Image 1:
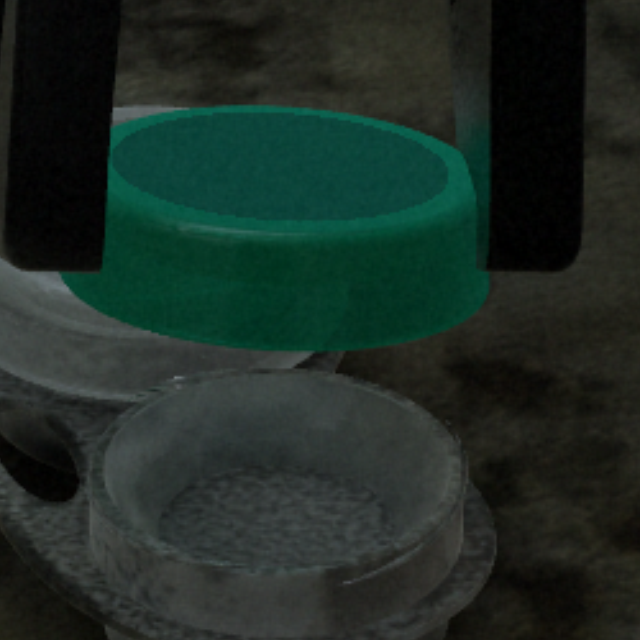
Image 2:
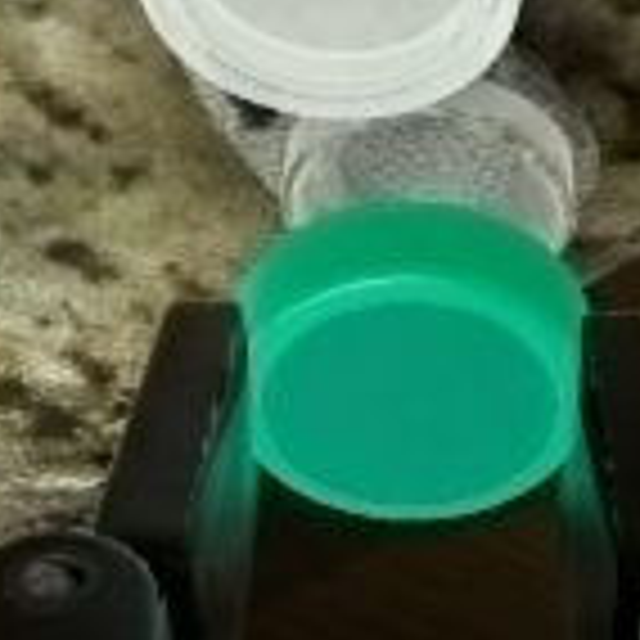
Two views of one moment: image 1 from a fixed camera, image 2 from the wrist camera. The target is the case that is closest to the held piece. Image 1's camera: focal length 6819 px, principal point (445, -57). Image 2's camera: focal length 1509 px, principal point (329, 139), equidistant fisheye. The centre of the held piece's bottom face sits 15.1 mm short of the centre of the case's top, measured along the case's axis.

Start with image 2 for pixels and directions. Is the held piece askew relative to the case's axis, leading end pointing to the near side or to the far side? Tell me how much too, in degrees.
far side, 12°
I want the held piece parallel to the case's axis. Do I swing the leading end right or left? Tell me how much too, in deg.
right, 3°
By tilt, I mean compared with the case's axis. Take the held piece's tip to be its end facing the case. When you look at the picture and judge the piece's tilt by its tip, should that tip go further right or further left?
The tip should go further right.
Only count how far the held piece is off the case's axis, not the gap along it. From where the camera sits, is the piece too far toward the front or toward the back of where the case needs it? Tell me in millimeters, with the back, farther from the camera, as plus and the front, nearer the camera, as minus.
-1.7 mm
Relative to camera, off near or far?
Near
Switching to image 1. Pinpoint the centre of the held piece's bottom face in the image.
(273, 278)
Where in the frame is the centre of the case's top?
(276, 466)
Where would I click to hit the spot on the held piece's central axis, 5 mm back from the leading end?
(277, 213)
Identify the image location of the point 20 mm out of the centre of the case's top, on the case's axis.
(277, 232)
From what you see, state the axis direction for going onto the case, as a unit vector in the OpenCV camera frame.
[-0.02, 0.87, 0.48]
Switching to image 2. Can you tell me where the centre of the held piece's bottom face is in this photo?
(410, 338)
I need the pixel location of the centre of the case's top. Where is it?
(425, 215)
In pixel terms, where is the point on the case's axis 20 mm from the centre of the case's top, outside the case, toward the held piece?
(407, 397)
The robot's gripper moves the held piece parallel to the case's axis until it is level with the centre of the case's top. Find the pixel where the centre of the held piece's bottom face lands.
(424, 204)
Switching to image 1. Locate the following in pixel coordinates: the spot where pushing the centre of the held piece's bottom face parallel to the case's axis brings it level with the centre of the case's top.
(272, 453)
